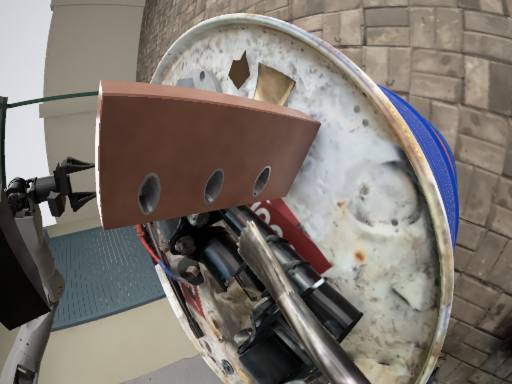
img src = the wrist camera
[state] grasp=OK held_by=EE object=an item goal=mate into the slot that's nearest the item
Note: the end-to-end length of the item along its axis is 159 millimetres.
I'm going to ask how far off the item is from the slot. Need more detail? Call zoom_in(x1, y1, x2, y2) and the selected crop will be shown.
zoom_in(130, 134, 380, 384)
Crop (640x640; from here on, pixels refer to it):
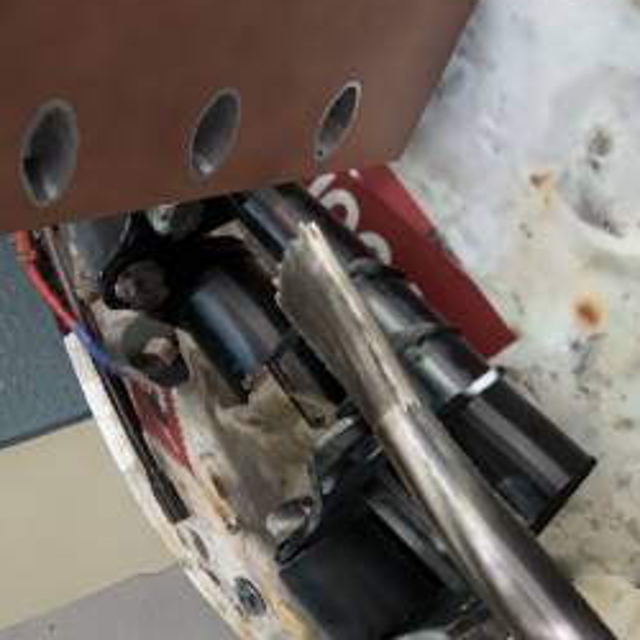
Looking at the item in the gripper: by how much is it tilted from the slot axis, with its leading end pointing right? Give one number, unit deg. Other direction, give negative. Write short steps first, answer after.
Leading end at (293, 260)
50 mm back along its center line: (486, 543)
If it were straight, that would be at (521, 515)
The difference has a component of 40.3 px left
At about 8.33 px/mm, that's 40.3 / 8.33 = 4.8 mm
Its rear end leans asin(4.8 / 50) = 6° that way, so its leading end points right
Answer: +6
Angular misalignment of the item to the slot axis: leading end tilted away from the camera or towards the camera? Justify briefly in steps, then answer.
If it were straight, the item would be seen about 63° from end-on
It's seen about 52° from end-on
Its rear end leans 63 - 52 = 11° towards the camera, so its leading end points away from the camera
Answer: Away
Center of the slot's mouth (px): (213, 136)
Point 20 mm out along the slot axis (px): (273, 206)
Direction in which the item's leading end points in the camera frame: [-0.45, -0.53, 0.71]
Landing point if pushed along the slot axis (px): (199, 145)
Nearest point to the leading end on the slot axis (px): (309, 249)
